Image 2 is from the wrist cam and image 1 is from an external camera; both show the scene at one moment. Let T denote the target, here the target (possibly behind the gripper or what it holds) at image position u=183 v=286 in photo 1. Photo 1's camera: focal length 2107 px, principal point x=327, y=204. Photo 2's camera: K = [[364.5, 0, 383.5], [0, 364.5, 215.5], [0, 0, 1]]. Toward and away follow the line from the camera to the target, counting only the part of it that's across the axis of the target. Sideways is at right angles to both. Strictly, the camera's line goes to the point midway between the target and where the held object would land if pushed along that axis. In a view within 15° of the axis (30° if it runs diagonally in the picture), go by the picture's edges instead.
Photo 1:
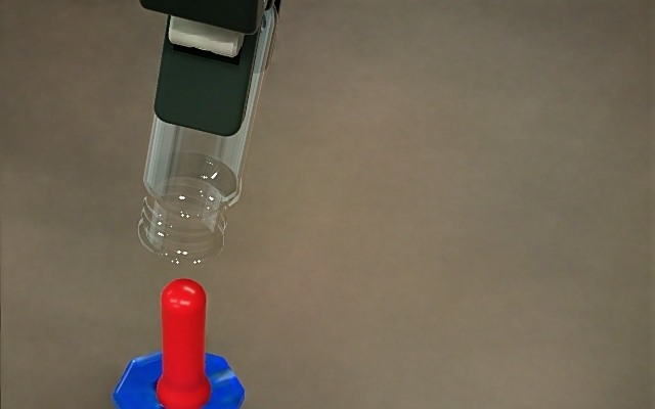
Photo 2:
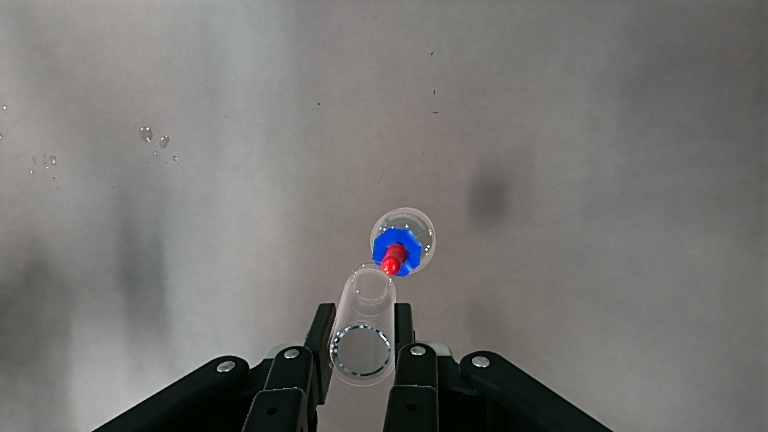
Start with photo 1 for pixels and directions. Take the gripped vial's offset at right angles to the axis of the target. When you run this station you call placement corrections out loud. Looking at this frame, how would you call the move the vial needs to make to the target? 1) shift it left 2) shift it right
2
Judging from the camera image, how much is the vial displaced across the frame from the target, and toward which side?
1 mm toward the left
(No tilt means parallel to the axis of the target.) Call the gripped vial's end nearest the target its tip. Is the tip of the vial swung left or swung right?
It's swung left.
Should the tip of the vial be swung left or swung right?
It should be swung right.
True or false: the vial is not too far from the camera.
True
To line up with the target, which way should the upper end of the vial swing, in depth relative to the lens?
Toward the lens
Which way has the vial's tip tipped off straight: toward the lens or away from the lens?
Toward the lens, by 5°.
